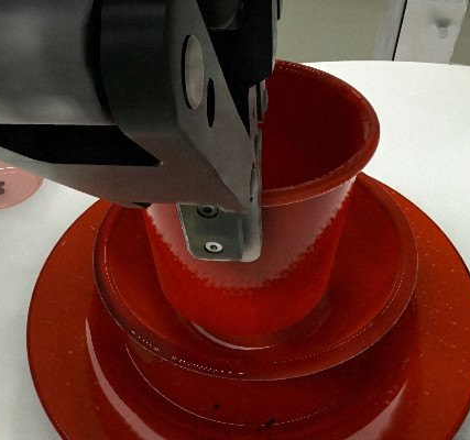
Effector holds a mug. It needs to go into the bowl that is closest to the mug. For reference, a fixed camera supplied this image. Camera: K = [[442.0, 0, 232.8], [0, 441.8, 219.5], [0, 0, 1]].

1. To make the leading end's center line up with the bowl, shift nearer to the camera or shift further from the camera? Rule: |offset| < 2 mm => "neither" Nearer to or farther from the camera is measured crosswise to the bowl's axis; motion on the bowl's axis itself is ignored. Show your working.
Leading end at [243, 265], bowl at [251, 228]
Gap along the axis ≈ 4.1 mm
Pushed straight in, it lands at [243, 270]
Its miss has a component of 42.0 px nearer to the camera
Scale that way ≈ 1.46 px/mm
Offset = 42.0 / 1.46 = 28.8 mm
Final answer: Further
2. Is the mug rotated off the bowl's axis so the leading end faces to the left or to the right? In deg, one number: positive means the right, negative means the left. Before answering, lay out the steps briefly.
Leading end at [243, 265]
10 mm back along its center line: [243, 250]
If it were straight, that would be at [242, 250]
The difference has a component of 0.4 px to the right
At about 2.18 px/mm, that's 0.4 / 2.18 = 0.2 mm
Its tail end leans asin(0.2 / 10) = 1° that way, so its leading end points to the left
Final answer: -1
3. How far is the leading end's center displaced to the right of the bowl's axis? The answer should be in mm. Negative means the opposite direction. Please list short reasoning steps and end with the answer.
Leading end at [243, 265], bowl at [251, 228]
Gap along the axis ≈ 4.1 mm
Pushed straight in, it lands at [243, 270]
Its miss has a component of 9.1 px to the left
Scale that way ≈ 1.99 px/mm
Offset = 9.1 / 1.99 = 4.6 mm
Final answer: -4.6
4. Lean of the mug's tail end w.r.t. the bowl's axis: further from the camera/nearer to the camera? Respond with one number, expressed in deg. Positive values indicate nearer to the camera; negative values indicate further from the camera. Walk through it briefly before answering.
Leading end at [243, 265]
10 mm back along its center line: [243, 250]
If it were straight, that would be at [242, 250]
The difference has a component of 0.1 px nearer to the camera
At about 1.62 px/mm, that's 0.1 / 1.62 = 0.1 mm
Its tail end leans asin(0.1 / 10) = 1° that way, so its leading end points further from the camera
Final answer: +1
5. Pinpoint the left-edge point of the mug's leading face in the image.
[161, 264]
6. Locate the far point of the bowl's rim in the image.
[250, 146]
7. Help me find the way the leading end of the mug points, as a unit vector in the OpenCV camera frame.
[0.01, 0.72, 0.69]
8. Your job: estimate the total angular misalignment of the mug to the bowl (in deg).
1°
